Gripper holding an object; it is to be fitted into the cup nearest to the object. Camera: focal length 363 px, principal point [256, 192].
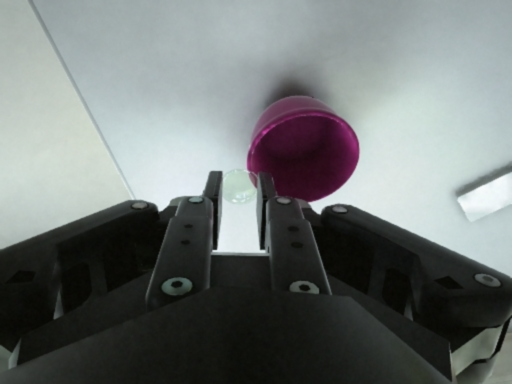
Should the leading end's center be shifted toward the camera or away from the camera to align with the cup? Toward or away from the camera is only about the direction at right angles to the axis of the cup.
Away

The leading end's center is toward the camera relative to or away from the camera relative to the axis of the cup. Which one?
Toward

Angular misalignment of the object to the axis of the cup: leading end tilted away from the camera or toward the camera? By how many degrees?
Away, 6°

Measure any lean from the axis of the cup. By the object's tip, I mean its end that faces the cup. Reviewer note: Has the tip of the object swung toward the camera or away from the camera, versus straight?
The tip has swung 6° away from the camera.
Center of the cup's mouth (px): [303, 162]
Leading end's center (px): [239, 183]
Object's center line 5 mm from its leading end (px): [239, 189]
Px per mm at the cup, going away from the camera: 1.5
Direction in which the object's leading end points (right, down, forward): [-0.03, -0.58, 0.81]
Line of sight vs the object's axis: 34°
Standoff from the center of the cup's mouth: 15.5 mm
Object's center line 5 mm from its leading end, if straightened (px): [240, 190]
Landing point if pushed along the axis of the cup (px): [238, 164]
